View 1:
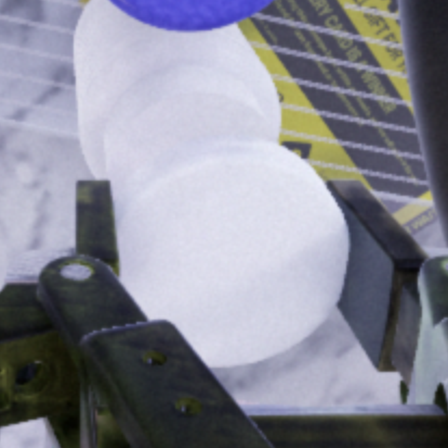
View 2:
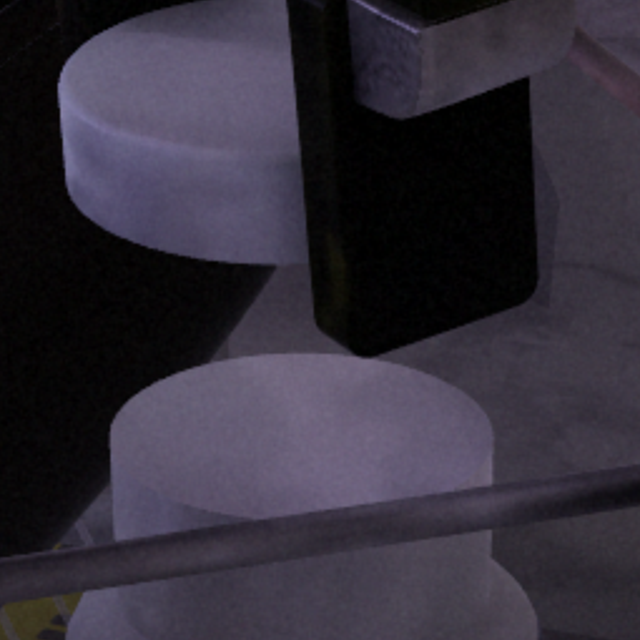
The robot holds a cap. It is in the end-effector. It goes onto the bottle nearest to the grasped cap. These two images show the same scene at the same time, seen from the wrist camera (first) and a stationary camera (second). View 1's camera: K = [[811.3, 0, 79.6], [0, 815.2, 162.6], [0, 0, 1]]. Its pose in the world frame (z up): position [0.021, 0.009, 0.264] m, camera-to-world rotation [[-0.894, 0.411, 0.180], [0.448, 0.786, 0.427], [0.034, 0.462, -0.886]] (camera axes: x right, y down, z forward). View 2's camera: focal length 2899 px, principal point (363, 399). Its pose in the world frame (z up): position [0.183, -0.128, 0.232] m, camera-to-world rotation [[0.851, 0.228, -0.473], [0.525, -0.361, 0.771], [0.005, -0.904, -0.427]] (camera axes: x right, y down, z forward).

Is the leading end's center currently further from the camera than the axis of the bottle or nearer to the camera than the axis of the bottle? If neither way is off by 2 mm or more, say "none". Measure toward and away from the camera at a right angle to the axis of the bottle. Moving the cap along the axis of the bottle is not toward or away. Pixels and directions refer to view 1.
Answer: none

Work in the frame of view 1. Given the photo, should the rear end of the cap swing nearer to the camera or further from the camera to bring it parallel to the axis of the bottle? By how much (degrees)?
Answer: 2.5 deg further

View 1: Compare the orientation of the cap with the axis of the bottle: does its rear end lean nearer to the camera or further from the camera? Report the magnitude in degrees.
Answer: 2.5 deg nearer
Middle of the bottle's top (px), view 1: (194, 172)
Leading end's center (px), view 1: (218, 240)
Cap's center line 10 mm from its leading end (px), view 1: (227, 267)
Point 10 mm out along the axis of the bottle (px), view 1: (202, 193)
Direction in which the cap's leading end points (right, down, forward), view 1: [-0.02, -0.43, 0.90]
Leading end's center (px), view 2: (296, 170)
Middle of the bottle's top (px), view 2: (301, 431)
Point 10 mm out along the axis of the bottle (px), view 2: (301, 345)
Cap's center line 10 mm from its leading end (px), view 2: (293, 78)
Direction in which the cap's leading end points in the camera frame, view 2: [0.02, 0.89, 0.46]
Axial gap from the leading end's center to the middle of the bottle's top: 29.6 mm
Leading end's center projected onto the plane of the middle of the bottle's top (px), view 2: (297, 432)
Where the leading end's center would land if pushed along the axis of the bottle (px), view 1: (195, 171)
